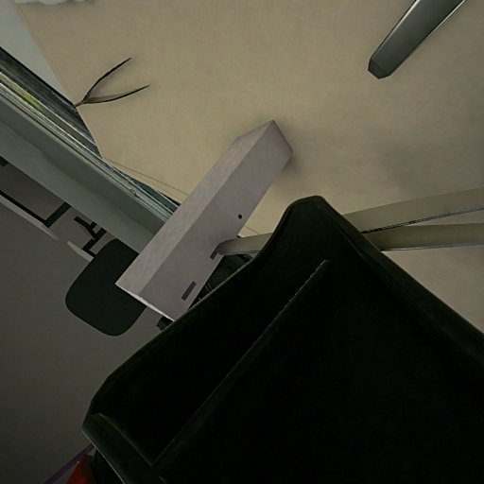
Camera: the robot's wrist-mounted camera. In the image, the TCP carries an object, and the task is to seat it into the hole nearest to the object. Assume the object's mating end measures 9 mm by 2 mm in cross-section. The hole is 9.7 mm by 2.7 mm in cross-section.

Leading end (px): (217,248)
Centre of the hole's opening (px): (216,251)
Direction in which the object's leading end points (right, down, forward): [-0.72, 0.09, 0.69]
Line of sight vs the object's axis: 41°
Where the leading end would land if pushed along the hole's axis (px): (211,248)

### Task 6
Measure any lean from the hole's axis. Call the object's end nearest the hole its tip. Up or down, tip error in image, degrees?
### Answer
Down 6°

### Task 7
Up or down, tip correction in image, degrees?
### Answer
Up 6°

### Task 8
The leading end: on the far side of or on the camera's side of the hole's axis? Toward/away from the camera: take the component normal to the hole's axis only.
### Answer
Camera's side

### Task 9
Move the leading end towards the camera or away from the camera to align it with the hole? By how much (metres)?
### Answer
0.0030 m away

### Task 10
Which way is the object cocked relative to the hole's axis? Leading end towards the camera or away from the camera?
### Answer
Towards

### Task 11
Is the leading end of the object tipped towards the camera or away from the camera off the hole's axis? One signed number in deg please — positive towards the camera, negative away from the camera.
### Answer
8
